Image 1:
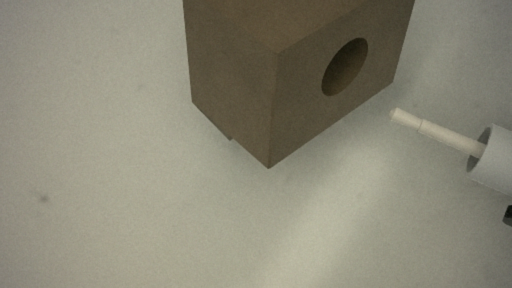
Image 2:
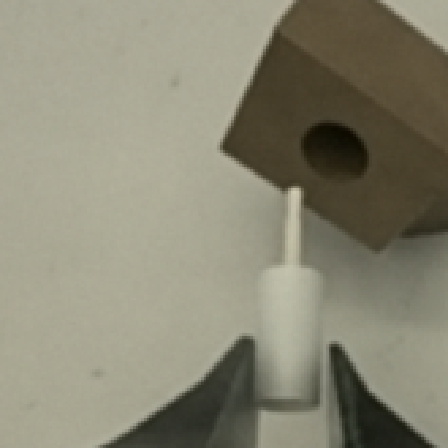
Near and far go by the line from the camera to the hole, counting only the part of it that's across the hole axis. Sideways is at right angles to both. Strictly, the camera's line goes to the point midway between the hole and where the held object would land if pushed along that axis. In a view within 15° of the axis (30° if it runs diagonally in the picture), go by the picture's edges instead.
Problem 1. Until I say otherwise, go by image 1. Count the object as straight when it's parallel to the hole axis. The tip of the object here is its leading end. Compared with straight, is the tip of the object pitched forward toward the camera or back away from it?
The tip is pitched forward toward the camera.

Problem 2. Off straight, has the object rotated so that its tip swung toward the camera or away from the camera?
Toward the camera

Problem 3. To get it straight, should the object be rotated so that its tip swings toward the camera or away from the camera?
Away from the camera

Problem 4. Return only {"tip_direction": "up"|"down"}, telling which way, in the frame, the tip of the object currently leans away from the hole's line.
{"tip_direction": "down"}

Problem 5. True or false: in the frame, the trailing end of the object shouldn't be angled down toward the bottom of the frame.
False

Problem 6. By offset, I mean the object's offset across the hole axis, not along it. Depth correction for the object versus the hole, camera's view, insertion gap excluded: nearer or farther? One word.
farther

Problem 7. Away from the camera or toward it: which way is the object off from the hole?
toward

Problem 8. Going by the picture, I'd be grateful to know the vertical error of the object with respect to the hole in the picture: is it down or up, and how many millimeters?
Down, 3 mm

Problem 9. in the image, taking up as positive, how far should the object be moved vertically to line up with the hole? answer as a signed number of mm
+3 mm

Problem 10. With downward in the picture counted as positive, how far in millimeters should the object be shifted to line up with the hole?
-3 mm
